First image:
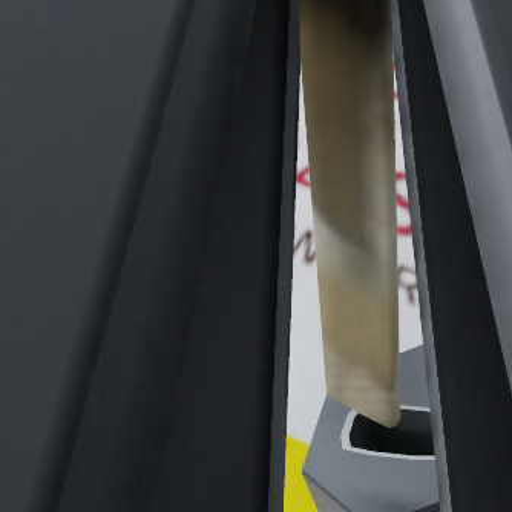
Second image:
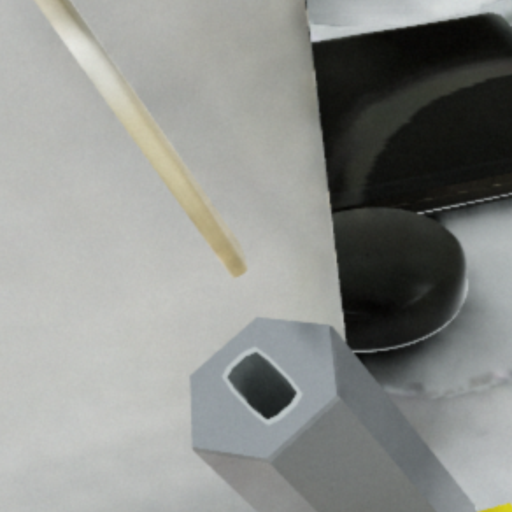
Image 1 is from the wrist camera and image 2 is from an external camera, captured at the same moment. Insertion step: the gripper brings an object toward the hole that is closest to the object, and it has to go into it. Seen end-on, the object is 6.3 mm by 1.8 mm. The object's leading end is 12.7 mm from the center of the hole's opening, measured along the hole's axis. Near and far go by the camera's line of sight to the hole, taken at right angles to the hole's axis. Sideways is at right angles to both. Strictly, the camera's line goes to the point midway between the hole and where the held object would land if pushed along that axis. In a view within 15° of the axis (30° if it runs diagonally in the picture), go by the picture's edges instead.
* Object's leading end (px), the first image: (363, 402)
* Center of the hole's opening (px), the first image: (399, 431)
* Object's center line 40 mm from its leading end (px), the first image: (347, 87)
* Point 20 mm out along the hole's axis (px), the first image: (343, 277)
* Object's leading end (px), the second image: (235, 259)
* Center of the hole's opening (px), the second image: (261, 385)
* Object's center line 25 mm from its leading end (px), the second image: (75, 32)
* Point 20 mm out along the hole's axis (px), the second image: (150, 263)
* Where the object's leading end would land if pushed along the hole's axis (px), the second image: (299, 335)
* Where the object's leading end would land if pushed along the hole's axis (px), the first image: (399, 497)

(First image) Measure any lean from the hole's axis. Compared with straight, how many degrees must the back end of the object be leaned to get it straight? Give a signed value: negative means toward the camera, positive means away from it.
+12.3°

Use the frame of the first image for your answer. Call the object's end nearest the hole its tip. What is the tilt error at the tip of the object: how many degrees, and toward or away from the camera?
12.3° away from the camera

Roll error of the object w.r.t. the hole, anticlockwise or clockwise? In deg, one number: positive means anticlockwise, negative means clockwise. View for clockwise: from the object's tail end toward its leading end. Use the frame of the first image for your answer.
-15.3

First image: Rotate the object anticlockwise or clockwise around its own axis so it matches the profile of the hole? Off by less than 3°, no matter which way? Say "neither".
Anticlockwise

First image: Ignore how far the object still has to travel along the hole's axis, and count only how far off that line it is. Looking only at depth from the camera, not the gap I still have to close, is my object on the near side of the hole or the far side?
It's on the near side.

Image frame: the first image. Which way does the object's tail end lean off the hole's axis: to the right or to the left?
Right
